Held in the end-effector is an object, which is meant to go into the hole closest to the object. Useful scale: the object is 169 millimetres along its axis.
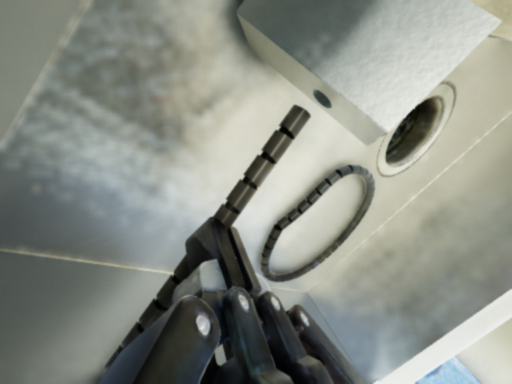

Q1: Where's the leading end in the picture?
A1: (303, 109)
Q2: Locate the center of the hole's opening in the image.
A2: (321, 99)
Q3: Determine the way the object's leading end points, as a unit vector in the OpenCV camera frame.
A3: [0.59, -0.81, -0.03]
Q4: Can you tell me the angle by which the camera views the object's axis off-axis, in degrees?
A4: 66°
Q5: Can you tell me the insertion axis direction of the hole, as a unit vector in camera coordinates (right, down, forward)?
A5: [0.67, -0.72, -0.18]
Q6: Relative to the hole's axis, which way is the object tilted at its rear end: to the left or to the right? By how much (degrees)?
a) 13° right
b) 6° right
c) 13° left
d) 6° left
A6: b
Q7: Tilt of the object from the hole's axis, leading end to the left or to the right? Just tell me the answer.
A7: left
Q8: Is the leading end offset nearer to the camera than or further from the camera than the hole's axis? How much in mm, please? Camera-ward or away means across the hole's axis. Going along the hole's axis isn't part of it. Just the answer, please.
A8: further, 7 mm
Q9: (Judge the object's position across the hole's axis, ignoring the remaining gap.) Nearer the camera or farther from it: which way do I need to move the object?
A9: Nearer the camera.
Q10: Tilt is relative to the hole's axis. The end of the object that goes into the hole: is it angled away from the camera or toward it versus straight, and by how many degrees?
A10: Away from the camera, 9°
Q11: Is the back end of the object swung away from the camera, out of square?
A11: No
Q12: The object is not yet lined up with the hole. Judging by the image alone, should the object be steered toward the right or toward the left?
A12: Toward the right
